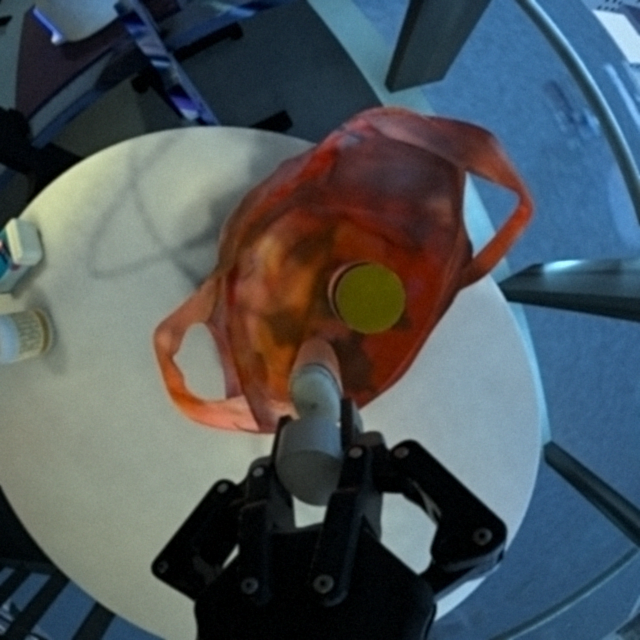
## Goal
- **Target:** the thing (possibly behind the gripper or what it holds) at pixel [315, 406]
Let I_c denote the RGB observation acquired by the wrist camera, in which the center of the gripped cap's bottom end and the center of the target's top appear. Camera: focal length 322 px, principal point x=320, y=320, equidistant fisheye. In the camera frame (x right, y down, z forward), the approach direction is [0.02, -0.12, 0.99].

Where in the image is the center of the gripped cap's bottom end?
x=317, y=449
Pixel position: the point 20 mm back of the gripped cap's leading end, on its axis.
x=316, y=480
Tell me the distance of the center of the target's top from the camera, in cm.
19.0 cm
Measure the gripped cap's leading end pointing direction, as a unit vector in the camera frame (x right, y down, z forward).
[0.02, -0.40, 0.92]
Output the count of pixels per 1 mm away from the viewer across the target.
1.6
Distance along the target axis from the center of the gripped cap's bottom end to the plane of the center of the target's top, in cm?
3.5 cm
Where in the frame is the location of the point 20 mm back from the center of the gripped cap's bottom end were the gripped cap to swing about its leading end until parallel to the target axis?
x=316, y=471
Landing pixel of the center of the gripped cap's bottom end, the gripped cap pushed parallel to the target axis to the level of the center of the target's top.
x=319, y=419
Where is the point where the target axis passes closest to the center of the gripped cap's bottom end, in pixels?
x=313, y=434
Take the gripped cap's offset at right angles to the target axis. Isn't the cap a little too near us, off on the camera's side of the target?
No
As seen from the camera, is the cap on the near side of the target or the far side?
far
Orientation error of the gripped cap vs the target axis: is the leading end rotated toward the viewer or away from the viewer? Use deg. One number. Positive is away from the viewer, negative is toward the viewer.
-16
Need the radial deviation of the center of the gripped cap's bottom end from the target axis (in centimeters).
0.9 cm
